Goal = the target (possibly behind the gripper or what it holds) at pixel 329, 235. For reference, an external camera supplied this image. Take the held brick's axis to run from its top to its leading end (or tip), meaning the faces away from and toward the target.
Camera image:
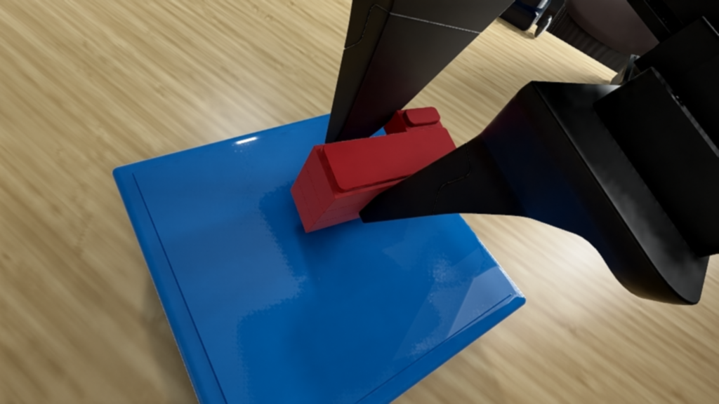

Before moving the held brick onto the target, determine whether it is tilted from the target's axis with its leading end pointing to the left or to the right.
Left
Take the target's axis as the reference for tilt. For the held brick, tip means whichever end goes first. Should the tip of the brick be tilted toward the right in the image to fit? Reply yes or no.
yes
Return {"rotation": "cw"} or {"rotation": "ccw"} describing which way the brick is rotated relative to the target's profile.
{"rotation": "cw"}
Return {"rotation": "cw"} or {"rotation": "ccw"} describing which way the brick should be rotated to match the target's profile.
{"rotation": "ccw"}
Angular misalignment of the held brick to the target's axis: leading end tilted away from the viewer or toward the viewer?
Away
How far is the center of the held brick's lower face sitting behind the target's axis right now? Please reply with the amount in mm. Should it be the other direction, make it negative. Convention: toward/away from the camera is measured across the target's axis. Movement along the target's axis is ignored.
16.5
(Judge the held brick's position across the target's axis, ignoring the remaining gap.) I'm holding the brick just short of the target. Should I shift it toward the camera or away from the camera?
I should shift it toward the camera.
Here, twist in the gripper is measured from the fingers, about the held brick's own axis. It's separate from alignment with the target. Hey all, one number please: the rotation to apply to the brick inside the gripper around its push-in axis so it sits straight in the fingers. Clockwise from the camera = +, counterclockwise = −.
-3°
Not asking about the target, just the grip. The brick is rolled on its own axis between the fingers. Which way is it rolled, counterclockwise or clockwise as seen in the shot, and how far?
Clockwise, 3°
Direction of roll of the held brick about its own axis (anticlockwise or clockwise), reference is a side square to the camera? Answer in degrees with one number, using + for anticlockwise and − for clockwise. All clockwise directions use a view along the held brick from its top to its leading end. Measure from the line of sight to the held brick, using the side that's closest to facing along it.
-27
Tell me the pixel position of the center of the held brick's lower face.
(358, 196)
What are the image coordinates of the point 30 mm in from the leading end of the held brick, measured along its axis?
(398, 155)
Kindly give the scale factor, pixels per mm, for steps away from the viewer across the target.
2.6
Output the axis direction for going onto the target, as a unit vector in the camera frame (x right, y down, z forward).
[-0.23, 0.51, 0.83]
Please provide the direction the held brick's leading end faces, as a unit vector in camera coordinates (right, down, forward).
[-0.40, 0.38, 0.84]
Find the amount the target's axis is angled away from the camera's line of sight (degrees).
26°
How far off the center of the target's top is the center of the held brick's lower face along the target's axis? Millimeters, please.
5.3 mm
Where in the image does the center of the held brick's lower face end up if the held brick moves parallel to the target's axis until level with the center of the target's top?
(355, 203)
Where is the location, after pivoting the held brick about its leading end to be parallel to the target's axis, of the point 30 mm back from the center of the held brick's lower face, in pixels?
(381, 142)
